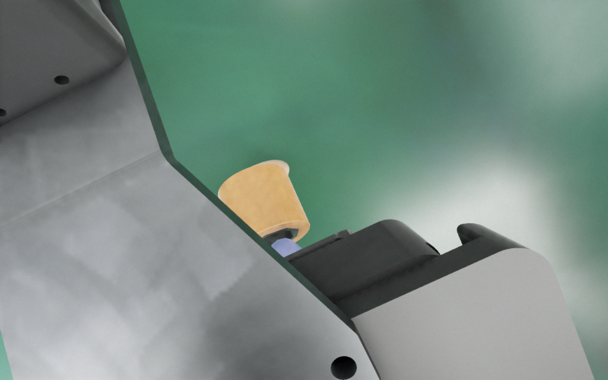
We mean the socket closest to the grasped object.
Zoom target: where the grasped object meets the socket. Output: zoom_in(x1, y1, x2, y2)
zoom_in(220, 190, 320, 290)
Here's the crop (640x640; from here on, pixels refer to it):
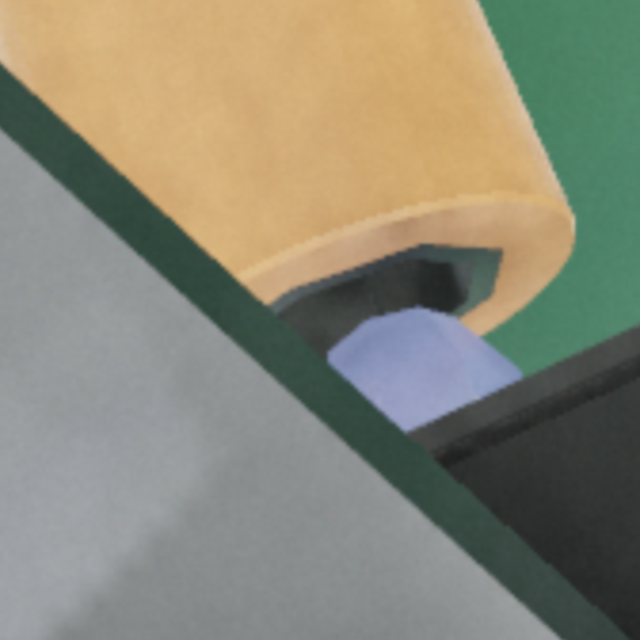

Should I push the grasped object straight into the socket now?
No. Swing the grasped object's rear end 2.9 degrees right and 13.7 degrees to the far side, pivoting on its leading end. Shift the grasped object 2 mm left and 2 mm to the near side. Then slide it straight in.

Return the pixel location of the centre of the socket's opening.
[350, 325]

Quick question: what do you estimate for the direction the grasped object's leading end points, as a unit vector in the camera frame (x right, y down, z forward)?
[-0.31, -0.72, 0.61]

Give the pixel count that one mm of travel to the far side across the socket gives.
4.4

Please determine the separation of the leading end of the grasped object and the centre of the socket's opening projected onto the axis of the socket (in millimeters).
2 mm

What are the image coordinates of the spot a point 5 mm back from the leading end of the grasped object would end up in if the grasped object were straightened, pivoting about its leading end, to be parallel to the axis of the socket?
[419, 412]

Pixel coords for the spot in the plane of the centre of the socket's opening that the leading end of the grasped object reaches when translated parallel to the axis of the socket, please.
[382, 320]
